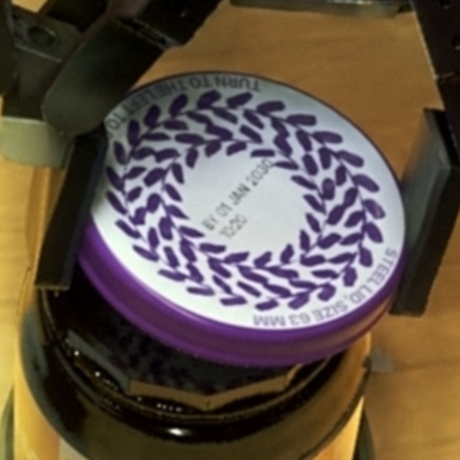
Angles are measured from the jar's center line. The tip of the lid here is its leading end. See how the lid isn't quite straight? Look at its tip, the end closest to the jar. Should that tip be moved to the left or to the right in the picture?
Right
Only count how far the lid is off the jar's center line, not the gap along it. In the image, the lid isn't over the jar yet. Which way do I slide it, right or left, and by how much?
Left, 5.8 mm
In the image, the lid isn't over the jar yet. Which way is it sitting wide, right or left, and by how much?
Right, 5.8 mm
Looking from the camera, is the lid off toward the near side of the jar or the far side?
Near side
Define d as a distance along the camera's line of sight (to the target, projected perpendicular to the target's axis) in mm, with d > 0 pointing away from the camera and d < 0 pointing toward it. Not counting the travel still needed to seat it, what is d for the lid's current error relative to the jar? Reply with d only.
-1.1
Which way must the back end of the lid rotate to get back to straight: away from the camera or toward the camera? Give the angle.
Toward the camera, 14°
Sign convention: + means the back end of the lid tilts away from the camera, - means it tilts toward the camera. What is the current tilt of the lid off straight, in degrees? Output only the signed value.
+14
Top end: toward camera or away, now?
away
